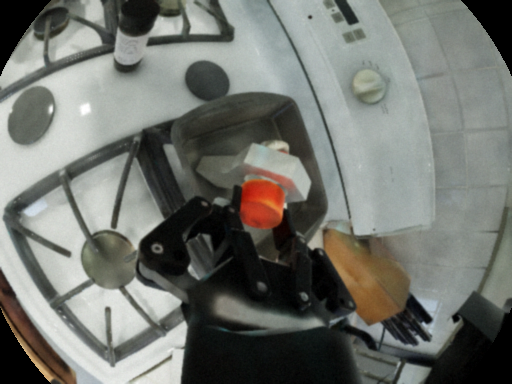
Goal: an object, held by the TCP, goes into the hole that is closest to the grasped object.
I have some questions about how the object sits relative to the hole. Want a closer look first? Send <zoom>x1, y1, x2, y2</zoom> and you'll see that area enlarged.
<zoom>230, 140, 330, 240</zoom>
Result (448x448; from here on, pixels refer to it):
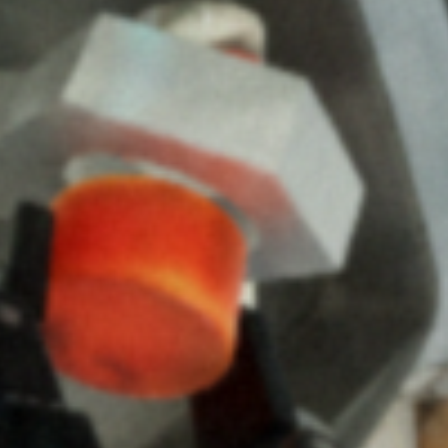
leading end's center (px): [144, 245]
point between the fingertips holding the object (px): [123, 286]
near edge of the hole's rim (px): [175, 171]
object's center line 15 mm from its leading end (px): [130, 303]
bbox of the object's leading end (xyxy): [45, 173, 247, 306]
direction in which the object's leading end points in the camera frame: [0.21, -0.76, 0.62]
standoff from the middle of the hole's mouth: 9 mm
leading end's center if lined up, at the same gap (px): [145, 246]
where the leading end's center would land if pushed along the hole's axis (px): [159, 207]
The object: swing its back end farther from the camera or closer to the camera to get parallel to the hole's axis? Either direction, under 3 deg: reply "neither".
farther
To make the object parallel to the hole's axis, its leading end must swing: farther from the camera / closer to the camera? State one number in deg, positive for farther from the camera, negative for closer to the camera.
-20.9
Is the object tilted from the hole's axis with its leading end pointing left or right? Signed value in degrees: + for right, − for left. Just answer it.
-6.4
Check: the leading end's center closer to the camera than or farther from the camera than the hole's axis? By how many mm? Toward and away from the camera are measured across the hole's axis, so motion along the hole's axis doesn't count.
Hard to tell from this view: probably between 3 mm closer and 9 mm farther. I'd look again from closer, or from another side.
